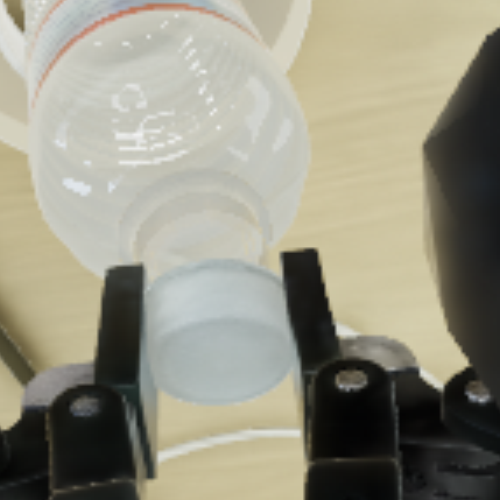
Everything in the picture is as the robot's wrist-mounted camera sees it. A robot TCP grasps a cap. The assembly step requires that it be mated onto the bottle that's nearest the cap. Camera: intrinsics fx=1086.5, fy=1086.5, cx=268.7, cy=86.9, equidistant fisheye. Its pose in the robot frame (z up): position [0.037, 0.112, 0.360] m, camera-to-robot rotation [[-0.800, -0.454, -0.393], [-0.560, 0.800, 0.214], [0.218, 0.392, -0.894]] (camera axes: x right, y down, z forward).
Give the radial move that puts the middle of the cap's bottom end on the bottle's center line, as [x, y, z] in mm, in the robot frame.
[1.4, -1.8, 0.0]
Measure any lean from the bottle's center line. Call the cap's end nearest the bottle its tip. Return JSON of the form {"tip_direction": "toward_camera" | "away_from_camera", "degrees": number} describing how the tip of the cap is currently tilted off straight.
{"tip_direction": "toward_camera", "degrees": 13}
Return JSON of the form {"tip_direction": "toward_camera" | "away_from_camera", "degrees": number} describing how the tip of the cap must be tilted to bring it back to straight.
{"tip_direction": "away_from_camera", "degrees": 13}
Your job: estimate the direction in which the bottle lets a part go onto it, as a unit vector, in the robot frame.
[0.00, 0.00, -1.00]
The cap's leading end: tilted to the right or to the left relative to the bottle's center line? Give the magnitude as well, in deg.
Right, 9 deg
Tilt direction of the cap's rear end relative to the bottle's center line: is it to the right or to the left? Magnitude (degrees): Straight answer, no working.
Left, 9 deg
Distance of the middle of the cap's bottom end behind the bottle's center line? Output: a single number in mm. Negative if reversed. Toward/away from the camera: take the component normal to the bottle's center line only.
2.2
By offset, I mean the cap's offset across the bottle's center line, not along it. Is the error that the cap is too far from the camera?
Yes
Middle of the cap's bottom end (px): [216, 311]
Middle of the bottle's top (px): [205, 270]
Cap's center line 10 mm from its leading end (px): [219, 355]
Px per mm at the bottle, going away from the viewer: 4.4
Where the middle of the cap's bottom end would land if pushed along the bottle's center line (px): [206, 280]
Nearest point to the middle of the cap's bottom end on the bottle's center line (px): [214, 301]
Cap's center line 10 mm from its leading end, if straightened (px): [226, 344]
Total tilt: 16 deg
